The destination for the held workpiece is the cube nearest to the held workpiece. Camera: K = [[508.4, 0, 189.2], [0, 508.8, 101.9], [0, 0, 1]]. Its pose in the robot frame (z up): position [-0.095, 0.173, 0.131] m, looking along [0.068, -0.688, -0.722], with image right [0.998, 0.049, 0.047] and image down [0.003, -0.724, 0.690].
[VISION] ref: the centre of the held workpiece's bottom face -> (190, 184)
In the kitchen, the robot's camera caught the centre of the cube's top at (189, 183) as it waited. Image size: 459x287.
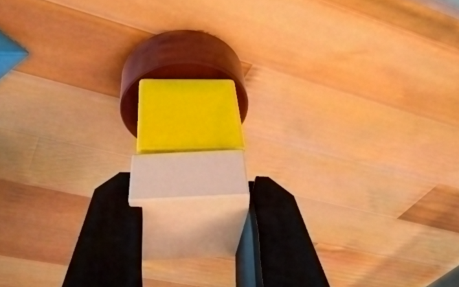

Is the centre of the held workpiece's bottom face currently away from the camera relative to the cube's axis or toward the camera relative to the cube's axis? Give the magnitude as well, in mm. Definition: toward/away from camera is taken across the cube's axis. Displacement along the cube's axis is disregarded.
toward, 1.9 mm

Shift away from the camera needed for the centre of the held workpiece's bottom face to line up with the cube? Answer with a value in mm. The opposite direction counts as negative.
1.9

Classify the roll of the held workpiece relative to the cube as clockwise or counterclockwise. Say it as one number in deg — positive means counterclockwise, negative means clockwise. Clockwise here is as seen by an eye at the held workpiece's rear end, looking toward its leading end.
6

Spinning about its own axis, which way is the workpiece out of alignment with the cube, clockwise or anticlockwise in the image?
It's out anticlockwise.

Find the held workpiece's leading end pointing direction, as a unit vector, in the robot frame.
[0.03, 0.02, -1.00]

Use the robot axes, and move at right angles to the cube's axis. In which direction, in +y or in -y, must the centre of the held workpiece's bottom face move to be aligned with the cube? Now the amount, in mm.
-y, 1.9 mm

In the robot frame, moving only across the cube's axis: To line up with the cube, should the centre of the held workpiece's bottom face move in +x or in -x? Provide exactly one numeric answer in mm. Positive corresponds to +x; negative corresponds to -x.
-0.1

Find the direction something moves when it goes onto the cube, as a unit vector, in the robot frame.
[0.00, 0.00, -1.00]

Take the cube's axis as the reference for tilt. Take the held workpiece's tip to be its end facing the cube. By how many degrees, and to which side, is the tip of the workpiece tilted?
2° to the right

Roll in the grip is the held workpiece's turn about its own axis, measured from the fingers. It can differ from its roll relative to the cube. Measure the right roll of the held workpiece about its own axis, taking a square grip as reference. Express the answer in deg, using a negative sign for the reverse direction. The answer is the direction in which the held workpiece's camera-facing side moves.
-8

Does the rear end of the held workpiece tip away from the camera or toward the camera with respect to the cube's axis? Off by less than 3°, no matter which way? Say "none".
none
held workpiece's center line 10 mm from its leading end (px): (191, 216)
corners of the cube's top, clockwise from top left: (135, 149), (247, 149), (234, 212), (138, 214)
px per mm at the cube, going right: 3.6
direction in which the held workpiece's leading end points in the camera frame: [-0.02, -0.70, 0.71]
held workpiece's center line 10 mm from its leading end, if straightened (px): (192, 216)
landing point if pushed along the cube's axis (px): (190, 179)
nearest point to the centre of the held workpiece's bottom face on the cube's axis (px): (189, 188)
